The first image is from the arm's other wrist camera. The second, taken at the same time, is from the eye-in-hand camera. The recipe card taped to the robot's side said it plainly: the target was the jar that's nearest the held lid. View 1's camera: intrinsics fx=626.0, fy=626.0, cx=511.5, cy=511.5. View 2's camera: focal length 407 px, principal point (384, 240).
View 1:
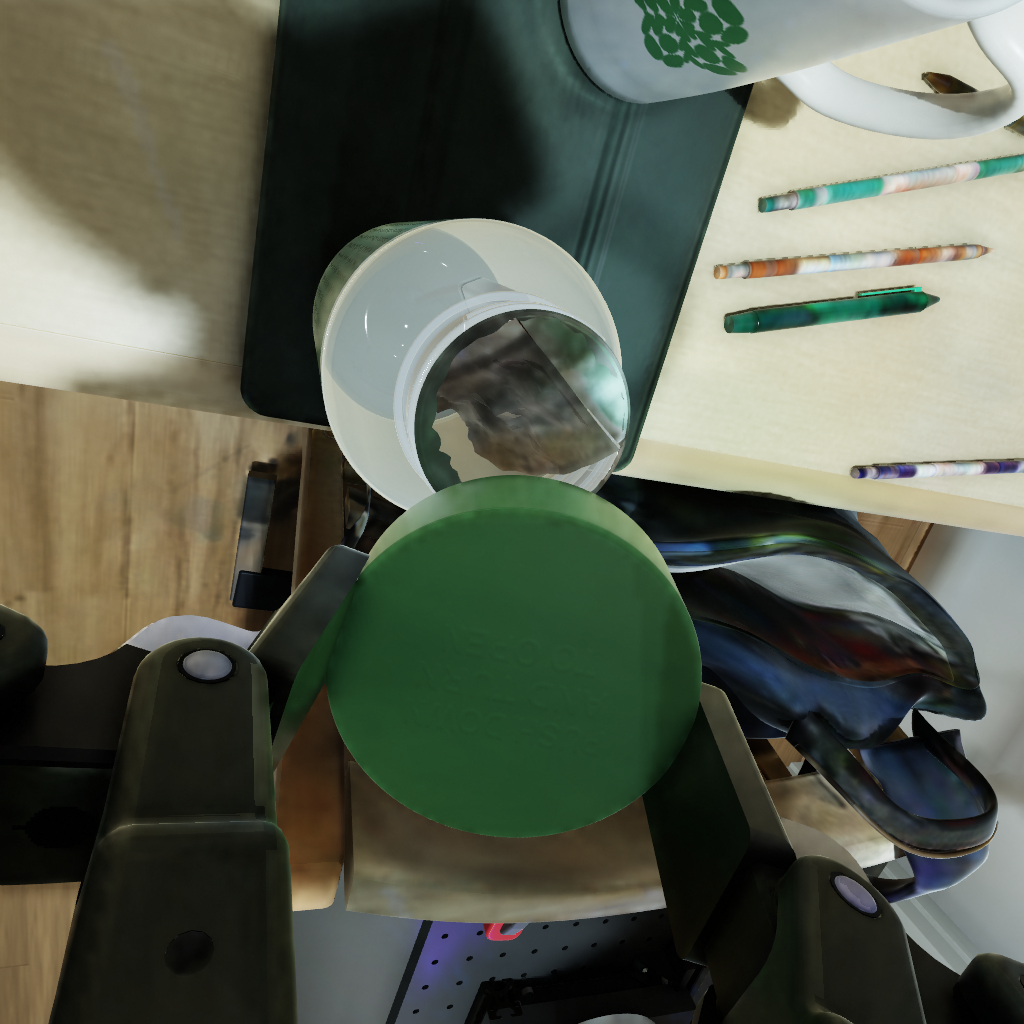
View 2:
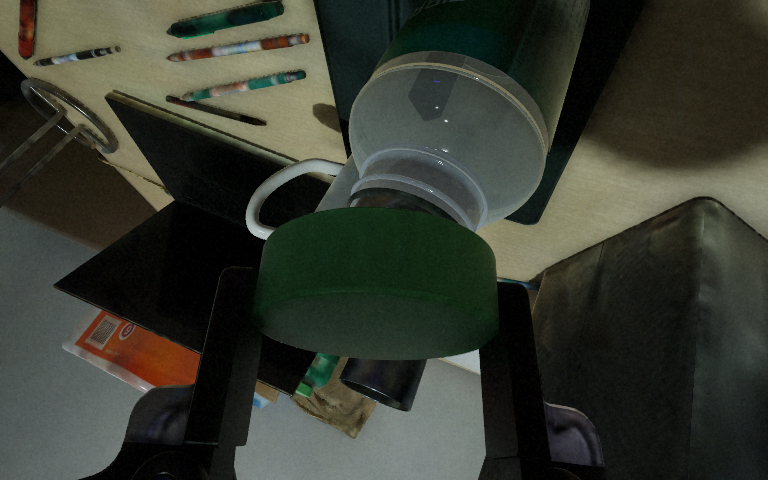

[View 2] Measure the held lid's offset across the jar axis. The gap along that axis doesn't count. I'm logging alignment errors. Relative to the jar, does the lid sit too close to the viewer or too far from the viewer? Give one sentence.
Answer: It sits too close to the viewer.

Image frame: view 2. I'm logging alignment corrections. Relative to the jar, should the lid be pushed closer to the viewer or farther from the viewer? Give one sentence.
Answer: It should be pushed farther from the viewer.

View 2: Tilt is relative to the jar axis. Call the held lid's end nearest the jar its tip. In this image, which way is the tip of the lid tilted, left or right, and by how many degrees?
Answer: Left, 19 degrees

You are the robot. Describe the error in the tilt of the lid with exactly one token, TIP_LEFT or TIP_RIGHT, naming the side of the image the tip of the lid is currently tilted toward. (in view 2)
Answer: TIP_LEFT

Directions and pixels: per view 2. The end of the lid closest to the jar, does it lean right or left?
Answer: It leans left.
